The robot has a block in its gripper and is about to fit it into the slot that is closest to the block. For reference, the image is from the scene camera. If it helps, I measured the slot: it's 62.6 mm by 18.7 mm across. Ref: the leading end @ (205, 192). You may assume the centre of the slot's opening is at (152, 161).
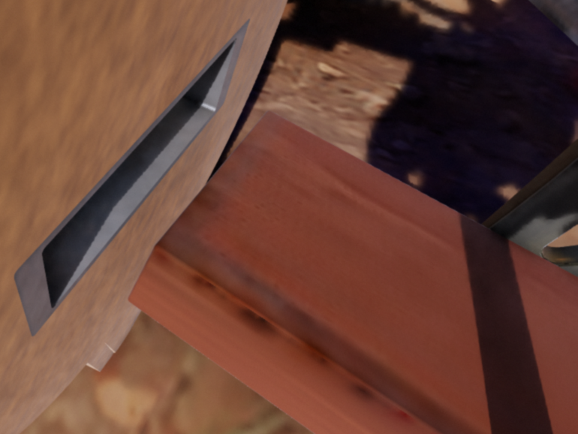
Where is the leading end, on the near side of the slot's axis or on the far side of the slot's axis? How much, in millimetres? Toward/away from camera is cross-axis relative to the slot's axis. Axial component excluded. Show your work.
Leading end at (205, 192), slot at (152, 161)
Gap along the axis ≈ 8.2 mm
Pushed straight in, it lands at (174, 176)
Its miss has a component of 26.0 px to the far side
Scale that way ≈ 1.21 px/mm
Offset = 26.0 / 1.21 = 21.5 mm
Answer: Far side, 21.5 mm

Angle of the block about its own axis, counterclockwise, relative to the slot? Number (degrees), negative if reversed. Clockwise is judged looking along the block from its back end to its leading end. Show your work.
Across its leading end, its midline runs from (190, 218) to (223, 162)
Matched to the slot, that would run from (194, 214) to (219, 167)
So it's rolled about 12° clockwise
Answer: -12

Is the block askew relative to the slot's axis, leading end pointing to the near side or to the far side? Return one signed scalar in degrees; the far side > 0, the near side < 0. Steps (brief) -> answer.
If it were straight, the block would be seen about 81° from end-on
It's seen about 85° from end-on
Its back end leans 85 - 81 = 4° to the far side, so its leading end points to the near side
Answer: -4

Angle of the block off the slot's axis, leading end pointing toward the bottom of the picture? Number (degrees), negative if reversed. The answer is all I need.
-5

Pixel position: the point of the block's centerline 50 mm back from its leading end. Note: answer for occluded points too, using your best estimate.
(420, 323)

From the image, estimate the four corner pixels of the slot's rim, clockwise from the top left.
(237, 36), (215, 110), (51, 309), (41, 251)

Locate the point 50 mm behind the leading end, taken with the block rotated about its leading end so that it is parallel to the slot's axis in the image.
(441, 309)

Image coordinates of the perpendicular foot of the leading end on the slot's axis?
(191, 180)

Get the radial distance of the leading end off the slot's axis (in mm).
21.6 mm
